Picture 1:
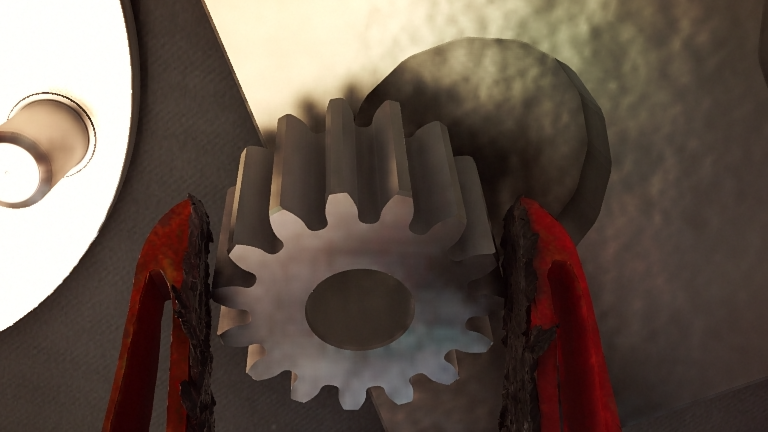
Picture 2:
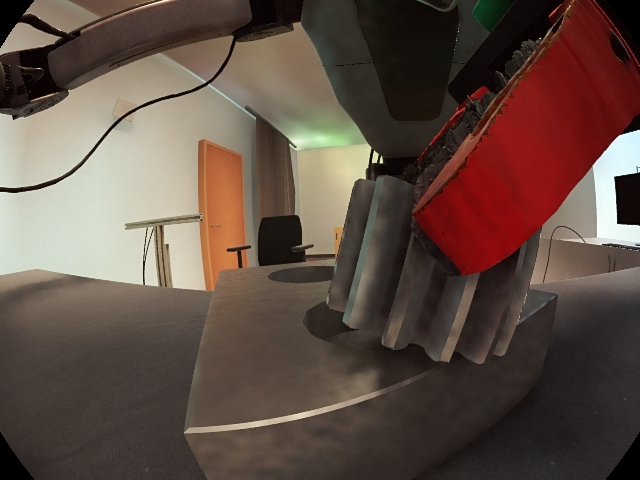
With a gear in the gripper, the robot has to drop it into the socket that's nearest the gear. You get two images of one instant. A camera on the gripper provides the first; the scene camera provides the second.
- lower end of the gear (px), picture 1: (355, 208)
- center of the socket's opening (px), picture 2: (380, 313)
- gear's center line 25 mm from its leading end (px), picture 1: (360, 310)
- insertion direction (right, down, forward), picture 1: [-0.06, -0.34, 0.94]
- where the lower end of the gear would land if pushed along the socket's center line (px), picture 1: (354, 196)
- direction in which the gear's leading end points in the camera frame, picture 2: [-0.22, 0.97, 0.07]
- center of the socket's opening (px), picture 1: (477, 173)
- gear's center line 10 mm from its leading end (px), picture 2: (431, 275)

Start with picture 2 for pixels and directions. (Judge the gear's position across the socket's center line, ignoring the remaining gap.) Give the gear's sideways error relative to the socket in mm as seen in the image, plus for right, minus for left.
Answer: +9.7 mm

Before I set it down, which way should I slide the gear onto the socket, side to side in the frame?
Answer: Left
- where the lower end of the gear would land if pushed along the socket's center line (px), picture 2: (416, 342)
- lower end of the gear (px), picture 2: (418, 318)

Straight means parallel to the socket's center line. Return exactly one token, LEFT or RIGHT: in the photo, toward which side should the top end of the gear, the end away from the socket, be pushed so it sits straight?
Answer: LEFT

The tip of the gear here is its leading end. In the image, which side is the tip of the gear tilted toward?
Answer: Left
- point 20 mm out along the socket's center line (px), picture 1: (498, 212)

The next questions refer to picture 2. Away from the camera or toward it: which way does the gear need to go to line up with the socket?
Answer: away
